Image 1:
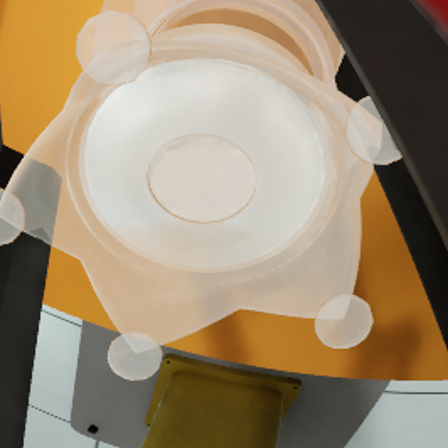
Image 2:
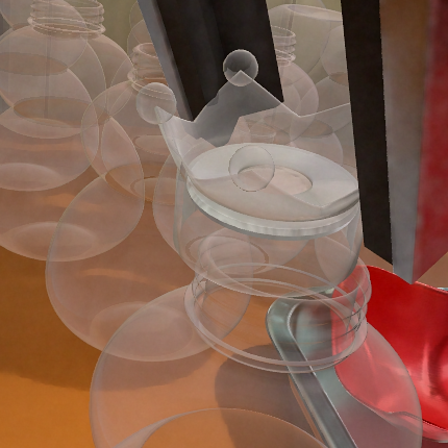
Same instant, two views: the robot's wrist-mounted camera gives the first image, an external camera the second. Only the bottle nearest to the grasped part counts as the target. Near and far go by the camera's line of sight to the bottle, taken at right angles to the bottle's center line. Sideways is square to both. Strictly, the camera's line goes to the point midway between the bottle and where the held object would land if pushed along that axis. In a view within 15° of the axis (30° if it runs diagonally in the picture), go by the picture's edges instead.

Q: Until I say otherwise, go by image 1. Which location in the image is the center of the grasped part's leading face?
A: (209, 136)
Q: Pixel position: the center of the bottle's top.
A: (220, 105)
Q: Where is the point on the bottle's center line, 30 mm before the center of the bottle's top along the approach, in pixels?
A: (178, 178)
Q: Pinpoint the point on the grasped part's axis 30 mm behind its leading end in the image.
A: (188, 250)
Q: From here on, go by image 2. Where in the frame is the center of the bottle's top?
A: (285, 258)
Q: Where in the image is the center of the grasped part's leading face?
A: (266, 241)
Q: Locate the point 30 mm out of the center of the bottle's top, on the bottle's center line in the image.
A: (312, 121)
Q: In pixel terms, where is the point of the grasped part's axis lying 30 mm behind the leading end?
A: (285, 106)
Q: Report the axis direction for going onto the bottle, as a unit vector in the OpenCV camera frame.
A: [-0.17, 0.89, 0.42]
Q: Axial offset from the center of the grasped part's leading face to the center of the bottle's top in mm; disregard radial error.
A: 3.6 mm
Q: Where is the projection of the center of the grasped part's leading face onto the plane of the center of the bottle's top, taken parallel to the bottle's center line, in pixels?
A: (263, 256)
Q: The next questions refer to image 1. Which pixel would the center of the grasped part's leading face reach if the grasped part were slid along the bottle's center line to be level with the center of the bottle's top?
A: (212, 130)
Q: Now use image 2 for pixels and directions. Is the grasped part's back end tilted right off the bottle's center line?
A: No
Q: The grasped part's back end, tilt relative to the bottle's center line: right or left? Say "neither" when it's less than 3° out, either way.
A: neither
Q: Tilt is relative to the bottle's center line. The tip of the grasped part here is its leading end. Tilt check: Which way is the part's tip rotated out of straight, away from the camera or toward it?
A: The tip is rotated 8° away from the camera.
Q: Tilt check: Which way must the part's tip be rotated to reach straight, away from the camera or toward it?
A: The tip must be rotated 8° toward the camera.
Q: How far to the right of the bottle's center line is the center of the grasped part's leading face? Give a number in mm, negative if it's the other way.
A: -4.6
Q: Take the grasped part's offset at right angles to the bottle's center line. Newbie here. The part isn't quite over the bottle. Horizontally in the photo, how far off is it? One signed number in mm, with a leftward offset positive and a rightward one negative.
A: +4.6 mm
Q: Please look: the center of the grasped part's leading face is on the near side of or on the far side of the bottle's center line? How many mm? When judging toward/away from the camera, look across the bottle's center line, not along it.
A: Near side, 1.2 mm
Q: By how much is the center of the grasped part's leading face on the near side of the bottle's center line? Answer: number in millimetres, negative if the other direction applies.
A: +1.2
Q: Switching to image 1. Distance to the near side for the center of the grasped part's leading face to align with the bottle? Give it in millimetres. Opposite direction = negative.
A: +4.6
